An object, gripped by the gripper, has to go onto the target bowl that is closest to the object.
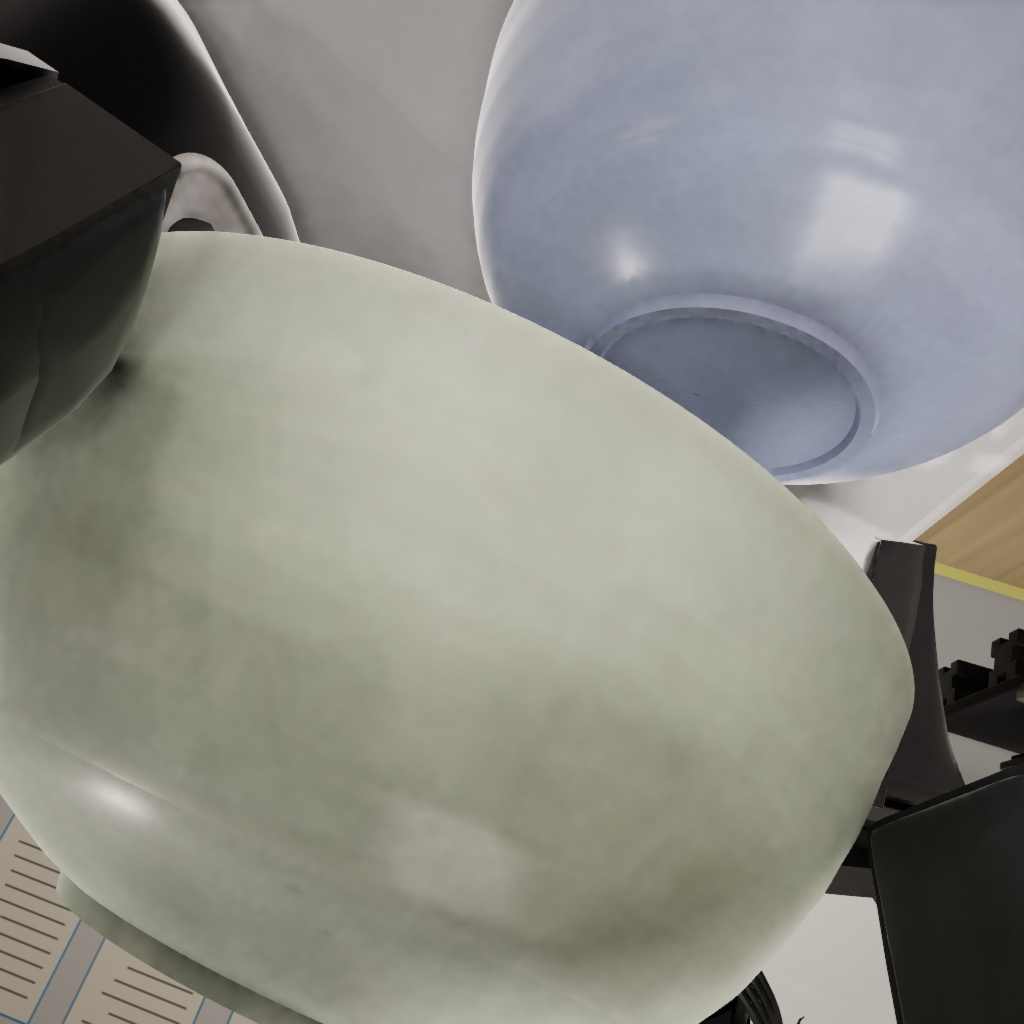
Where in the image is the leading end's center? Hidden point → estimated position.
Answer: (452, 584)
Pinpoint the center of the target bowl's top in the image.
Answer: (718, 407)
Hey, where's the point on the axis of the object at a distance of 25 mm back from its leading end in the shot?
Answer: (376, 731)
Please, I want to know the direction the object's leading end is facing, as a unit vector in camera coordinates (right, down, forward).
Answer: [0.40, -0.80, 0.45]
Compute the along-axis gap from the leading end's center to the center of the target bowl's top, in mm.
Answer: 51 mm
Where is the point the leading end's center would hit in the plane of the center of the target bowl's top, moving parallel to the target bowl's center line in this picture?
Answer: (549, 335)
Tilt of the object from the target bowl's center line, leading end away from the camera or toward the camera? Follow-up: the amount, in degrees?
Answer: away, 5°
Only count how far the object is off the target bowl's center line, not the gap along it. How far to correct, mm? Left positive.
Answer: -34 mm
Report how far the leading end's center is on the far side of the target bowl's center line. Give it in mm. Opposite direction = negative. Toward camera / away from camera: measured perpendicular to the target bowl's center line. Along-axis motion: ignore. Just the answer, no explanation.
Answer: -6
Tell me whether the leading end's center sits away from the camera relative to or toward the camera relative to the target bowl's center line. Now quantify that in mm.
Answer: toward, 6 mm
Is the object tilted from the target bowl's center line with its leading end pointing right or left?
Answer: right
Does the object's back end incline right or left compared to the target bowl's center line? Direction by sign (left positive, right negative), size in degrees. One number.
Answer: 5
